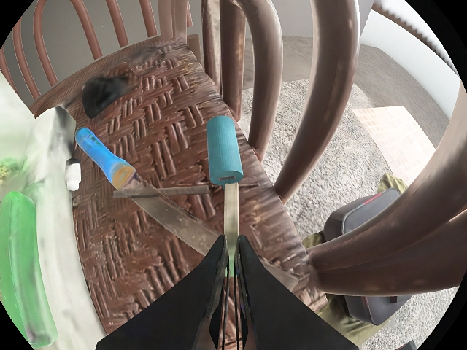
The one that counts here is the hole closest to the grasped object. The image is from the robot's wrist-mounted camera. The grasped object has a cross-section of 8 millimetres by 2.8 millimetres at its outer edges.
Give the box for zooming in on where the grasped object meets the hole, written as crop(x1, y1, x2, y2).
crop(180, 140, 280, 240)
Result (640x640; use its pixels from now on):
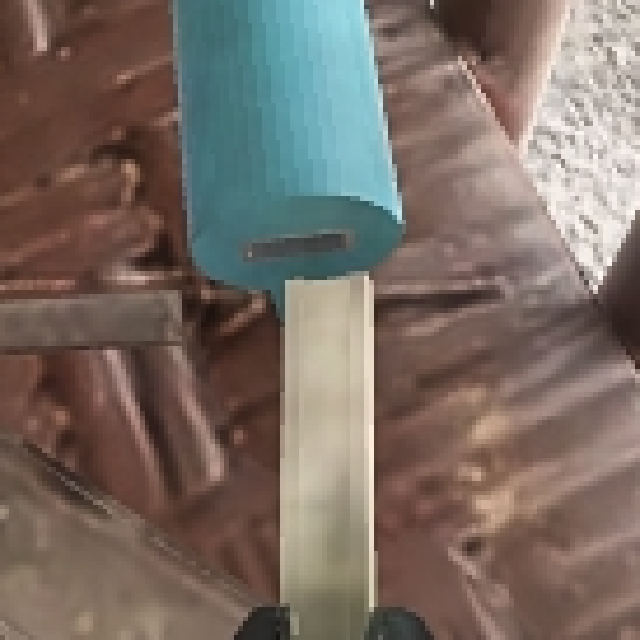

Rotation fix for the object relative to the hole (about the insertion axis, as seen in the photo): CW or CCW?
CW

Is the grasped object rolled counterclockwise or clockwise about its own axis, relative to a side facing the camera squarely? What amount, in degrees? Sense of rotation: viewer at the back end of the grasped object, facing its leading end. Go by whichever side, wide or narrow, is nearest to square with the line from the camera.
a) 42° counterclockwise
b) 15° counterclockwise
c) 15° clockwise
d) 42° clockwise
b

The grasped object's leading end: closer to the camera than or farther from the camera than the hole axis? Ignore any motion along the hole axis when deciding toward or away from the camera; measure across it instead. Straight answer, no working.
Farther

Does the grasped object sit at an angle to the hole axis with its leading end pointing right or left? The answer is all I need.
Right
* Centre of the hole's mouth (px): (297, 246)
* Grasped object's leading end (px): (328, 281)
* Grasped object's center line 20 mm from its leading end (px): (327, 480)
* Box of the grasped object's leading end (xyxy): [285, 272, 371, 291]
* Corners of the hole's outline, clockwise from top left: (249, 243), (343, 231), (344, 249), (252, 260)
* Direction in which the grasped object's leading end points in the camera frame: [0.00, -0.90, 0.45]
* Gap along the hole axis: 3 mm
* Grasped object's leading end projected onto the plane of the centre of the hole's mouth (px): (324, 253)
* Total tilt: 7°
